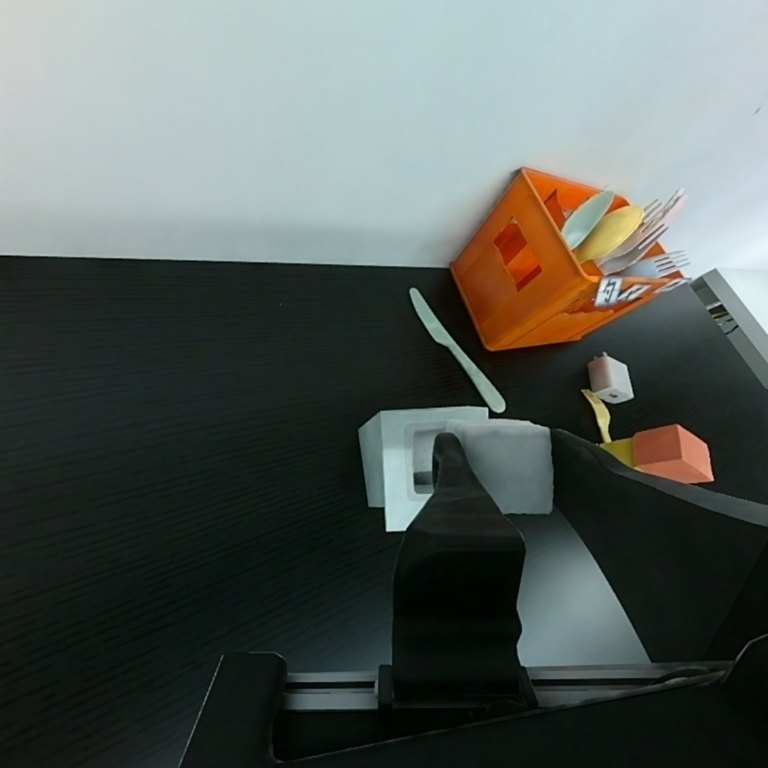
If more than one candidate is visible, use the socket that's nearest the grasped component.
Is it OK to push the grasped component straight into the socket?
Not yet. Roll the grasped component 3.5 deg anticlockwise, as seen from its rear end. Shift the grasped component 10.0 mm to the left and 8.9 mm toward the bottom of the picture. Then guide it straight in.
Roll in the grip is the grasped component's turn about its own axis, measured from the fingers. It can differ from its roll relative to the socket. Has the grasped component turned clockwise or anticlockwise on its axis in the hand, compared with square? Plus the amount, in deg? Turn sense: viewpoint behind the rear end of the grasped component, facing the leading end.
Clockwise, 1.3 deg
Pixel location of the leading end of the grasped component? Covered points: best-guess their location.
(481, 454)
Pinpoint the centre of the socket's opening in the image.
(444, 460)
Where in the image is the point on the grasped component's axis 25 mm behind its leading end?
(504, 467)
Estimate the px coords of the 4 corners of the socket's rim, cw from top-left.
(410, 429), (475, 426), (479, 491), (414, 495)
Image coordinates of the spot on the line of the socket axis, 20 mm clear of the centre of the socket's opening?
(454, 469)
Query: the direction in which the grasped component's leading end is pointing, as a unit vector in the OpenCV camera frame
[0.01, 0.07, 1.00]
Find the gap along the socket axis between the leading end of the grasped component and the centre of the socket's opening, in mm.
29.5 mm
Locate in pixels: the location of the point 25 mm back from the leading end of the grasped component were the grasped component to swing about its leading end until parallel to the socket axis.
(505, 468)
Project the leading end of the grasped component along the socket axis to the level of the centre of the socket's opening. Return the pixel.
(462, 444)
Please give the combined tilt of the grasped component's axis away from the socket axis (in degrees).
0.9 deg
